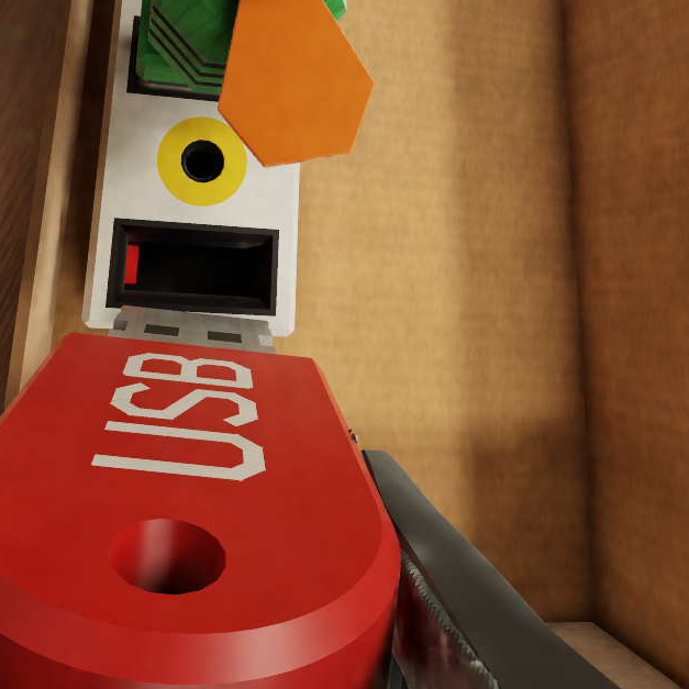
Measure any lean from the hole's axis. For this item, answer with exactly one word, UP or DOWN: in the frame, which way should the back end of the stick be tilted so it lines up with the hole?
UP
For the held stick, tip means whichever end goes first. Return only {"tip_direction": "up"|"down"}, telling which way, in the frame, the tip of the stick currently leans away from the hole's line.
{"tip_direction": "up"}
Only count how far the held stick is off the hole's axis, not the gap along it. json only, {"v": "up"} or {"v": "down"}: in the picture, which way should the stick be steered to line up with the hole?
{"v": "up"}
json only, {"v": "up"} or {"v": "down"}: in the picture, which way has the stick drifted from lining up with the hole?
{"v": "down"}
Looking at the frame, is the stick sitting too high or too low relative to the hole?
Too low
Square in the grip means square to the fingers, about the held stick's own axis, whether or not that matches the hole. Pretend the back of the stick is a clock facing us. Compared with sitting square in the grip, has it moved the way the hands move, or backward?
It has moved the way the hands move, 2°.
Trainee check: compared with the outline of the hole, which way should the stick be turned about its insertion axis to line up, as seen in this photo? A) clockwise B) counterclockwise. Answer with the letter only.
B
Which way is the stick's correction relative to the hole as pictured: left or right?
Right
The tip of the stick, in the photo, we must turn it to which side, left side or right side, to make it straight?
left
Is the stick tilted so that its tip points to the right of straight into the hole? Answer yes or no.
yes
